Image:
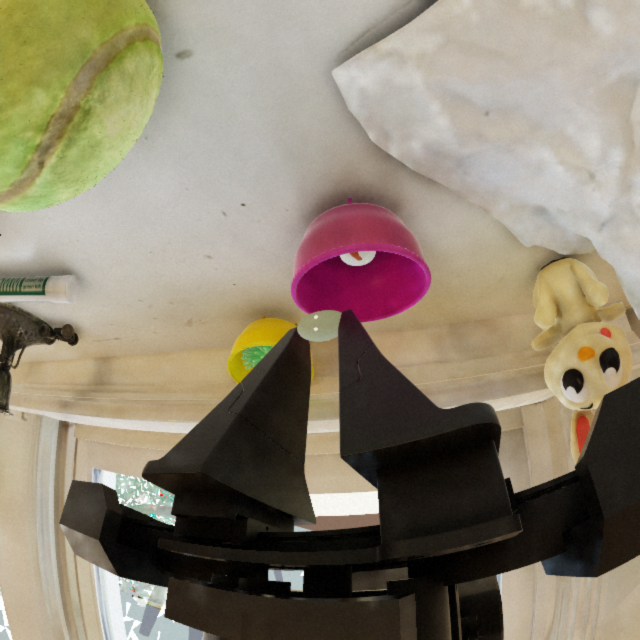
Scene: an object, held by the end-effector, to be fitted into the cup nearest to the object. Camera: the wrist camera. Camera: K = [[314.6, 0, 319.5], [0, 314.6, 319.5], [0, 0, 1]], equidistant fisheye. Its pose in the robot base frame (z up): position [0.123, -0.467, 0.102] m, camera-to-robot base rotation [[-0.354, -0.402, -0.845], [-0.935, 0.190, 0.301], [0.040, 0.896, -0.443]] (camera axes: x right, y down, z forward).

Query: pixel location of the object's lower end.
[321, 319]
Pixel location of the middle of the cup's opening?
[362, 292]
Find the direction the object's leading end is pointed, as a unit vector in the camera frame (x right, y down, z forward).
[-0.17, -0.89, 0.41]
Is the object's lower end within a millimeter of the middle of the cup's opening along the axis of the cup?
no
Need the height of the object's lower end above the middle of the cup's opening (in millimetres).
11.1
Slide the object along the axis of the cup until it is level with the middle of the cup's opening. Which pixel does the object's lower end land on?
[320, 295]
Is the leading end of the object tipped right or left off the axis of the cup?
left
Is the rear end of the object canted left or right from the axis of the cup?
right
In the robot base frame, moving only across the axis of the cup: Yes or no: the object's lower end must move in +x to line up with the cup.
no
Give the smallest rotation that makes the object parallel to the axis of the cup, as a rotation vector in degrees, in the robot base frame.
[-7, 4, 0]
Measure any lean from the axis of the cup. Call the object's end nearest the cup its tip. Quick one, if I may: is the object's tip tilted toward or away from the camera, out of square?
Toward
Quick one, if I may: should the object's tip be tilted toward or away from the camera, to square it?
Away
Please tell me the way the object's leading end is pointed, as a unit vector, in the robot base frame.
[0.07, 0.12, -0.99]
